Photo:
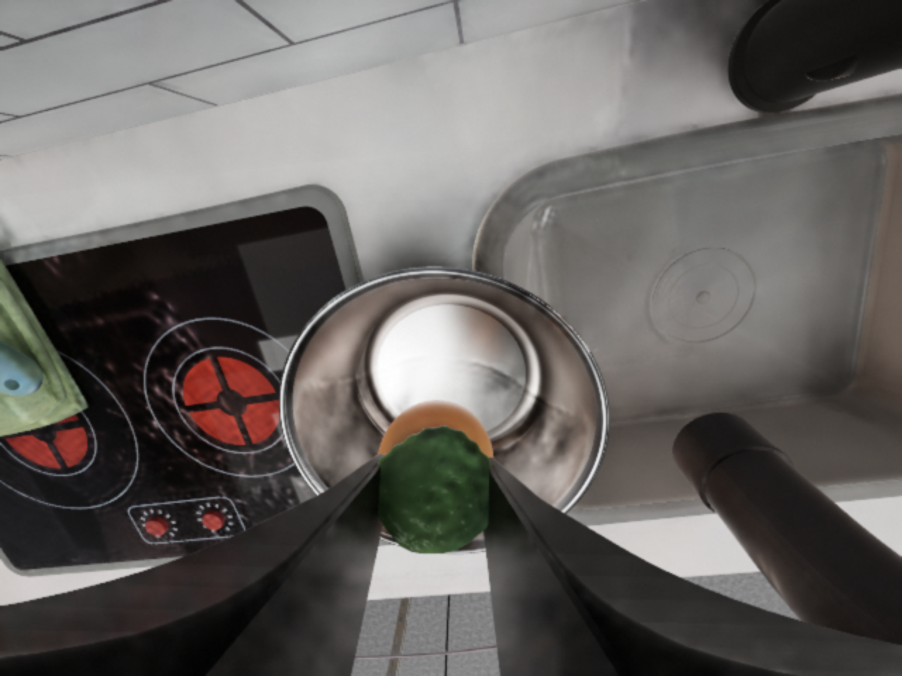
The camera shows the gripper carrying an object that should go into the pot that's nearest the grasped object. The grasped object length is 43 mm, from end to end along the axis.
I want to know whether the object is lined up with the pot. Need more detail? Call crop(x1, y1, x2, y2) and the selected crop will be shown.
crop(220, 130, 750, 660)
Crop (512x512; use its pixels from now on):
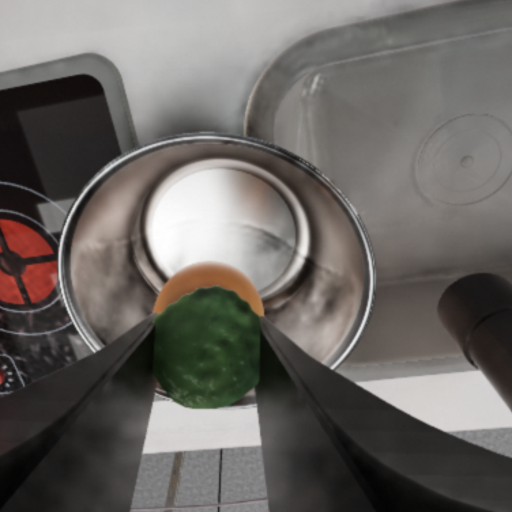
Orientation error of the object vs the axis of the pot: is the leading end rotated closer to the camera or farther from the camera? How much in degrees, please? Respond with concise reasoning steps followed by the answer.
If it were straight, the object would be seen about 36° from end-on
It's seen about 14° from end-on
Its rear end leans 36 - 14 = 22° closer to the camera, so its leading end points farther from the camera
=> 22° farther
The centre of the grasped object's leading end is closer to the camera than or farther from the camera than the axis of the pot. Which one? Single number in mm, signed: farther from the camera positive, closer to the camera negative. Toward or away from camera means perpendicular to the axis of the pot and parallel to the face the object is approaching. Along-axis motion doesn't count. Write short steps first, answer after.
Leading end at [209, 310], pot at [212, 288]
Gap along the axis ≈ 7.7 mm
Pushed straight in, it lands at [211, 298]
Its miss has a component of 10.1 px farther from the camera
Scale that way ≈ 2.26 px/mm
Offset = 10.1 / 2.26 = 4.5 mm
=> +4.5
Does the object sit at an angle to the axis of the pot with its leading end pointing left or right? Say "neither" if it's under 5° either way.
neither
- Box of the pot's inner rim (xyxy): [64, 141, 366, 401]
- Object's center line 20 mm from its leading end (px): [207, 326]
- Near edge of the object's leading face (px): [218, 260]
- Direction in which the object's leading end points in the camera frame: [0.00, 0.04, 1.00]
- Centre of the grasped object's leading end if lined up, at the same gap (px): [210, 300]
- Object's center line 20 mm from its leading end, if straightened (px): [203, 349]
